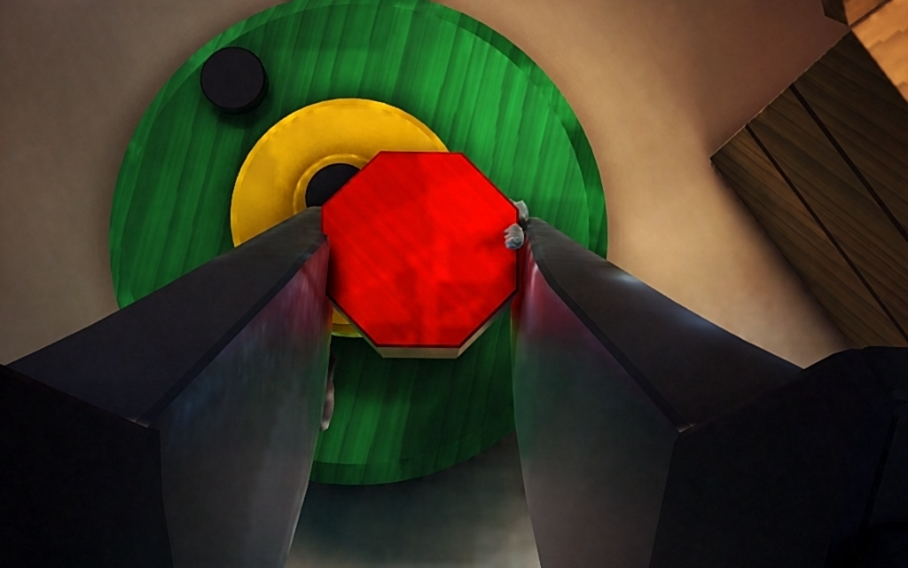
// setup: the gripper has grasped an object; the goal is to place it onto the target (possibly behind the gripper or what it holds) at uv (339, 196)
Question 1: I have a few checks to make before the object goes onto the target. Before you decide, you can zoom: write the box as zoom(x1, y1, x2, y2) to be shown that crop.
zoom(240, 30, 680, 470)
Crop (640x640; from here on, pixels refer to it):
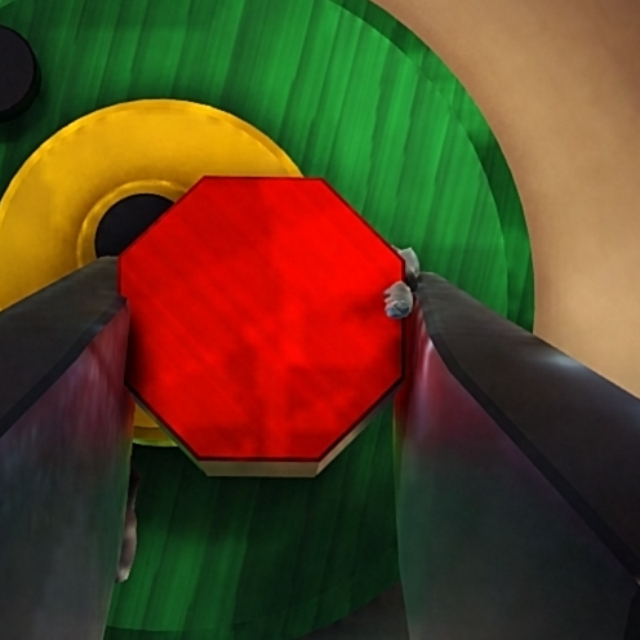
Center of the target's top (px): (144, 242)
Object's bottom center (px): (262, 349)
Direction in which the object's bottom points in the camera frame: [-0.02, 0.14, 0.99]
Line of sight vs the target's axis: 12°
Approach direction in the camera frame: [-0.01, 0.10, 0.99]

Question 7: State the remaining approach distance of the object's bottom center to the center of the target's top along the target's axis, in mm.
Can't tell exactly from nearly end-on: roughly 0 to 12 mm. A look from the side would settle it.
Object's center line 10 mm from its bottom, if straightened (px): (259, 333)
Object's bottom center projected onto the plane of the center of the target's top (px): (262, 350)

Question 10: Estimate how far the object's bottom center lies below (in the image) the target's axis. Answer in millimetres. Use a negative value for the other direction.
9

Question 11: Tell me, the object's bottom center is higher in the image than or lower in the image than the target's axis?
Lower

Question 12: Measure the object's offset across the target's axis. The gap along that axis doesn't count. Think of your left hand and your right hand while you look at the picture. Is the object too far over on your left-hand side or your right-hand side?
It's too far over on the right-hand side.

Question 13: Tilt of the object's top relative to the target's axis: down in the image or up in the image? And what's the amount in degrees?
Up, 2°

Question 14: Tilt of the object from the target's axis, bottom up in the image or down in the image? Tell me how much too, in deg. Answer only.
Down, 2°
